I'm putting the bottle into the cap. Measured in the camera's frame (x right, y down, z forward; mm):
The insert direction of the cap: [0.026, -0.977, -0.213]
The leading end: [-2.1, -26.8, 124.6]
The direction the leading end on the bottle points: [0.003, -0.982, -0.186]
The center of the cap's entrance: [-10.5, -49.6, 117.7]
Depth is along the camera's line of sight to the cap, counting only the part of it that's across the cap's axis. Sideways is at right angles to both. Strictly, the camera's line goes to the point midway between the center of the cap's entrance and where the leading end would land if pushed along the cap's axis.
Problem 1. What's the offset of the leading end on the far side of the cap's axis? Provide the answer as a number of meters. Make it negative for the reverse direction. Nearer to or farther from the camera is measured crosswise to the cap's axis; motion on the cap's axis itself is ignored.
0.001
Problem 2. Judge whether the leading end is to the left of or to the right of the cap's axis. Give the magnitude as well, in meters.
0.009 m right
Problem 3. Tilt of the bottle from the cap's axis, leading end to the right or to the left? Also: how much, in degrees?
1.2° left
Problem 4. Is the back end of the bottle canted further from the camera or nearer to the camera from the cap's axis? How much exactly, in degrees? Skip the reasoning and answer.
1.6° nearer
